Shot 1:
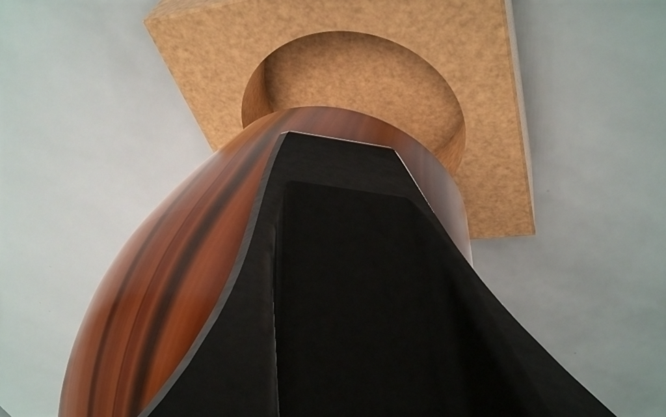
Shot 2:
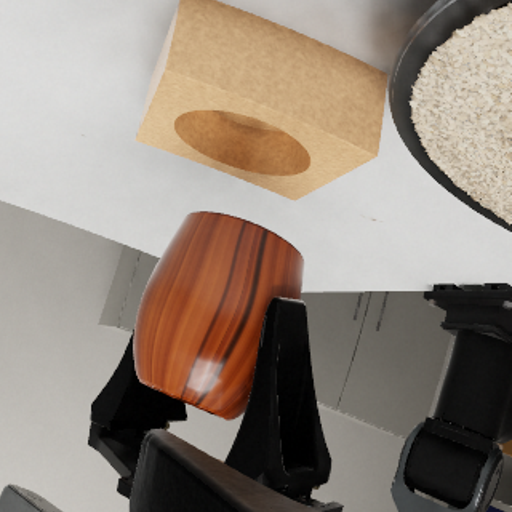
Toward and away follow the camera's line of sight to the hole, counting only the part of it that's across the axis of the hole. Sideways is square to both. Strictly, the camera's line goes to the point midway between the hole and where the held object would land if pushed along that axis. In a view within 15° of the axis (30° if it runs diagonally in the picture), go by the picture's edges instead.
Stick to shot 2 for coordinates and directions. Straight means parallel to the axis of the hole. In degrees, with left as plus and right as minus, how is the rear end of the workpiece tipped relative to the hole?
+3°

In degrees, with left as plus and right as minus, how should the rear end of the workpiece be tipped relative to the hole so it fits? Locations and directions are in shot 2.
-3°

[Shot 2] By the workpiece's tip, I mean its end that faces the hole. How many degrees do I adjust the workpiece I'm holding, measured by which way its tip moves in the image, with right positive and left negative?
-3°

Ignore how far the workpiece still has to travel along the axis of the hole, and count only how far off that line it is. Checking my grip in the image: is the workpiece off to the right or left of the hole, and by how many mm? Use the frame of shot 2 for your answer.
Right, 12.9 mm

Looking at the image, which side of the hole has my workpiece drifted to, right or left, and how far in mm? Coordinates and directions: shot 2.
Right, 12.9 mm

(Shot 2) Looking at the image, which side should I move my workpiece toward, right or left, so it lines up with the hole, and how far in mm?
Left, 12.9 mm

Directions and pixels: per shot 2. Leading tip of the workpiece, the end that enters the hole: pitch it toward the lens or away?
Toward the lens

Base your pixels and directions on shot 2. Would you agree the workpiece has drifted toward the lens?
Yes

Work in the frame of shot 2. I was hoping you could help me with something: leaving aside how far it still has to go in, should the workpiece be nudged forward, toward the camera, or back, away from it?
back

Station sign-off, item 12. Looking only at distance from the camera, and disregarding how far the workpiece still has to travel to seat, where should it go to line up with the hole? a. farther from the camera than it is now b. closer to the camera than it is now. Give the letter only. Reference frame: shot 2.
a
